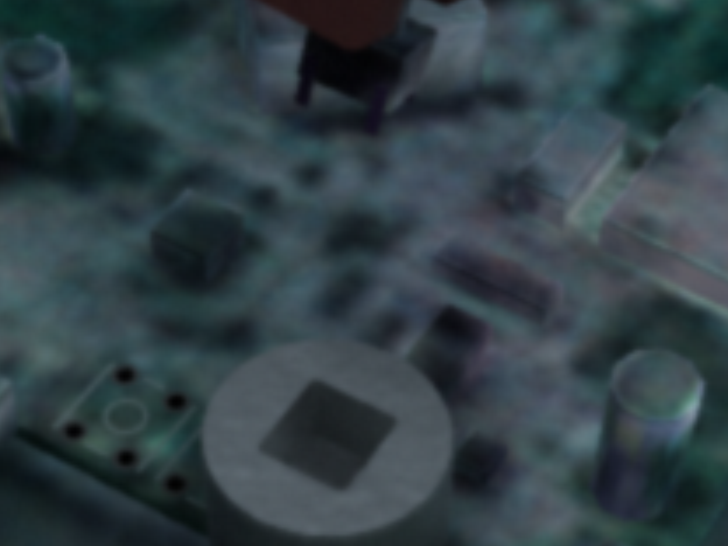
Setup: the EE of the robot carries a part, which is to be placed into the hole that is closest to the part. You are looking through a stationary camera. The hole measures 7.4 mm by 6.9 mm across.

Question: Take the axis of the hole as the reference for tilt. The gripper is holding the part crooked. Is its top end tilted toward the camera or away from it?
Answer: away
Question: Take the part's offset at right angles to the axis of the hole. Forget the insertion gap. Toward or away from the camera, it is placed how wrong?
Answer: Too far away from the camera
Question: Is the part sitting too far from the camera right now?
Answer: Yes
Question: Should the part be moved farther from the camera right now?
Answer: No
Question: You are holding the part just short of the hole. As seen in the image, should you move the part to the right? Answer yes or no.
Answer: No
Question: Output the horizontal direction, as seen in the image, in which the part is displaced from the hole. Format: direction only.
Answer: right
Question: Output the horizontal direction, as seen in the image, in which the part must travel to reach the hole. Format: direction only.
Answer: left
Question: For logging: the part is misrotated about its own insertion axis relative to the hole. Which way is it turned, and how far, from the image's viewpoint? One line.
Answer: counterclockwise 7.7 degrees
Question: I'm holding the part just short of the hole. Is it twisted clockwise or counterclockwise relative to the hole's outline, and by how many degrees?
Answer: Counterclockwise, 7.7 degrees.
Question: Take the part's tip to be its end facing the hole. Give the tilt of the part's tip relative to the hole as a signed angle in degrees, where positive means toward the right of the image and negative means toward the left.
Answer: -13.7°
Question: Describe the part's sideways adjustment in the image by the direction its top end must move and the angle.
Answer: Left, 13.7°
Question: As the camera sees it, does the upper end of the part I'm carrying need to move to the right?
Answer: No
